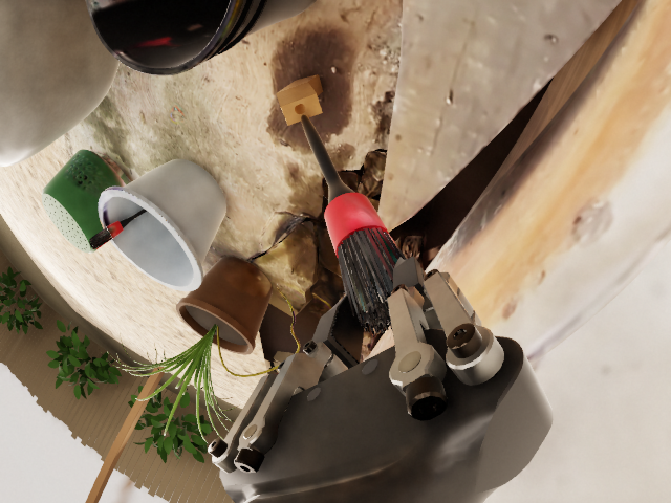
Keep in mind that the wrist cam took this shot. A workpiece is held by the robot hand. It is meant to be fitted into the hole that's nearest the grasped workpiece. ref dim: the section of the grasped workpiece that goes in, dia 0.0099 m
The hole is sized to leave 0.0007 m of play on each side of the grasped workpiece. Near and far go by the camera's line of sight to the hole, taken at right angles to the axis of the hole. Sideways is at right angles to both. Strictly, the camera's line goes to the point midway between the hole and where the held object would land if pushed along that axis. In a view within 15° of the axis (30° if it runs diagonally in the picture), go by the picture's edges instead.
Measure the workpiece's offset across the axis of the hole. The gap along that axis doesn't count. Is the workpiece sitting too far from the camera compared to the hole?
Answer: Yes
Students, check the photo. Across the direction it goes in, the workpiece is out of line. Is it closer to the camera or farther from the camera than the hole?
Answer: Farther
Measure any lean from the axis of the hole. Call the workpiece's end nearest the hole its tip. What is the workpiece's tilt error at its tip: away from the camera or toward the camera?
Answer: The tip is off by 4° toward the camera.
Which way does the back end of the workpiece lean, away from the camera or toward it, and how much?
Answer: Away from the camera, 4 degrees.
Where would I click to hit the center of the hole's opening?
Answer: (300, 109)
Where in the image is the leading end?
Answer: (303, 116)
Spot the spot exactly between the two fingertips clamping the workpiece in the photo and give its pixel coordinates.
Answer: (380, 274)
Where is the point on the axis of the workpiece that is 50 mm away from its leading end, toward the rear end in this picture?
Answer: (314, 140)
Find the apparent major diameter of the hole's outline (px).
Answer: 12 px
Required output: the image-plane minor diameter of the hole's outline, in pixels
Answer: 10 px
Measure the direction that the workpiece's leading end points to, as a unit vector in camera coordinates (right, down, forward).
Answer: [-0.27, -0.74, 0.62]
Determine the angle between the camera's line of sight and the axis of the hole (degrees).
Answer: 22°
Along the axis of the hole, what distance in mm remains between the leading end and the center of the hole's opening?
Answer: Can't tell exactly at this size: about 0 to 14 mm. A closer look would help.
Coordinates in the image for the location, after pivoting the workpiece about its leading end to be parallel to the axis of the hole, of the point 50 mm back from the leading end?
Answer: (313, 137)
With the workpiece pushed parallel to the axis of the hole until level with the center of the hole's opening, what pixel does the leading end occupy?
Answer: (302, 115)
